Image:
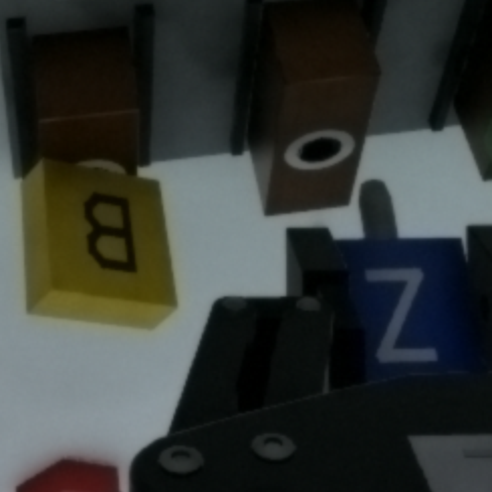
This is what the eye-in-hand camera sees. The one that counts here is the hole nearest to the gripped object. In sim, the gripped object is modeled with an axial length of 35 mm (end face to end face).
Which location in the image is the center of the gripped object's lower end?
[372, 183]
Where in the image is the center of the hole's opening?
[319, 150]
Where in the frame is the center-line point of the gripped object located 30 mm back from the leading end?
[403, 370]
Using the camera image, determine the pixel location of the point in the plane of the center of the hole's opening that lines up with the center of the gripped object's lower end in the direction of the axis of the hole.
[352, 120]
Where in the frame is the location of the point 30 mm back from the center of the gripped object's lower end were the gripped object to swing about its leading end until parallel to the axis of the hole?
[427, 361]
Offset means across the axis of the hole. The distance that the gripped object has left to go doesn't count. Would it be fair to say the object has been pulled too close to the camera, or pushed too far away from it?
pulled
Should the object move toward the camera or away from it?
away
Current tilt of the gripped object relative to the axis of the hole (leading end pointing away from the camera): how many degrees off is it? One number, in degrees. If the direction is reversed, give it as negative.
-4
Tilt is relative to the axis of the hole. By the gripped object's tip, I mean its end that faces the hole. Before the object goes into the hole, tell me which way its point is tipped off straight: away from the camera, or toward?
Toward
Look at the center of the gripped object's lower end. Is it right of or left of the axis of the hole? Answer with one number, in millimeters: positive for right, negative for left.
7.8
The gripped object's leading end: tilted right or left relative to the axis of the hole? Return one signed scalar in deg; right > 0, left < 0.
8
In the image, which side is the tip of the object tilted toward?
Right
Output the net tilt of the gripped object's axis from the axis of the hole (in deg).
9°
